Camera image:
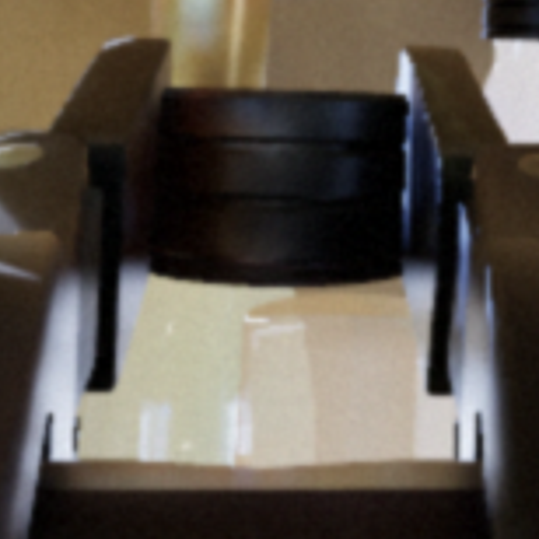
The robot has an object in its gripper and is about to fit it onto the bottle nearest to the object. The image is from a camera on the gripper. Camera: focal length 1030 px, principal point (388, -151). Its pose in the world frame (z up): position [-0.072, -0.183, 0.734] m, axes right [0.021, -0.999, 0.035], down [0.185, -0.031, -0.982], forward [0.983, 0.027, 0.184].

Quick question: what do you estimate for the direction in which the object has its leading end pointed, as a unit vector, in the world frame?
[-0.06, -0.01, -1.00]
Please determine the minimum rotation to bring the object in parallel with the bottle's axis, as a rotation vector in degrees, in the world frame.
[1, -4, 0]
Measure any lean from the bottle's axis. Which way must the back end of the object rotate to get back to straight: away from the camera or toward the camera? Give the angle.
Toward the camera, 4°
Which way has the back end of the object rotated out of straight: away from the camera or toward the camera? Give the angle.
Away from the camera, 4°
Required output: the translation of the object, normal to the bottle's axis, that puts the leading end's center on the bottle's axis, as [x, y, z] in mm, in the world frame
[0.6, -9.2, 0.0]
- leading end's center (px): (277, 266)
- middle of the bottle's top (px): (358, 320)
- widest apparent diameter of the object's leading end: 272 px
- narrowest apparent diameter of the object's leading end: 41 px
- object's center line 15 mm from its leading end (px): (283, 126)
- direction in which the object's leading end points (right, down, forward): [-0.03, 0.97, -0.24]
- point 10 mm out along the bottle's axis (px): (361, 225)
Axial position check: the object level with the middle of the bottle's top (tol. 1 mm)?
no
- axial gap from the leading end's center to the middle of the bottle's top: 5.4 mm
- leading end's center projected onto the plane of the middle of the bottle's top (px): (274, 318)
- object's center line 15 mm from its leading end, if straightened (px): (284, 126)
